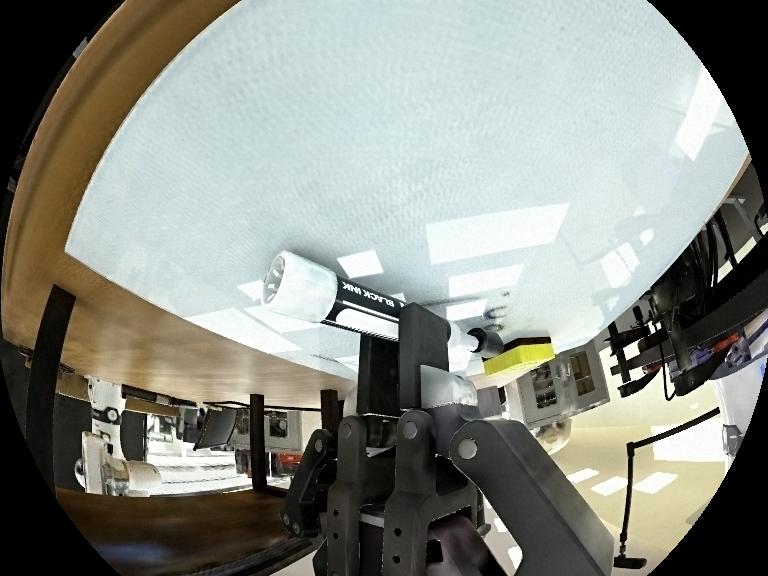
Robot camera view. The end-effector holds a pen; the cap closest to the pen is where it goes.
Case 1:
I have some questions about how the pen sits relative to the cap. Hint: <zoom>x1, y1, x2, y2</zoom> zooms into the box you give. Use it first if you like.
<zoom>410, 300, 510, 400</zoom>
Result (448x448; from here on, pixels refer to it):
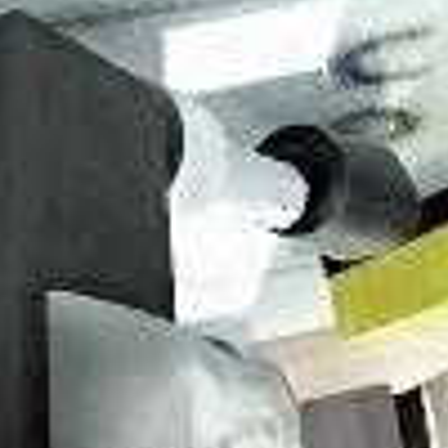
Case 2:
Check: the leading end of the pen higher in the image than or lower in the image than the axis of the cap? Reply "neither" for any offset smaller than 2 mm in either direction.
lower
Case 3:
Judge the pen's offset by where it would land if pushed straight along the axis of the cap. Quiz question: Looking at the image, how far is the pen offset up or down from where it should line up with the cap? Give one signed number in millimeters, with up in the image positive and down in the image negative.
-3 mm
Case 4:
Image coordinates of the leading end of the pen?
(277, 196)
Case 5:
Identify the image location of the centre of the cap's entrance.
(294, 180)
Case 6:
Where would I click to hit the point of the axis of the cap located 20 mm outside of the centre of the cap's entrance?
(225, 157)
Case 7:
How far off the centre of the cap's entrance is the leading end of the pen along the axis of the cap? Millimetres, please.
3 mm
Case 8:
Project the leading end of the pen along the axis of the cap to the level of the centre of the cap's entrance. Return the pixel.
(286, 199)
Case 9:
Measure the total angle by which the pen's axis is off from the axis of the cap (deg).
1
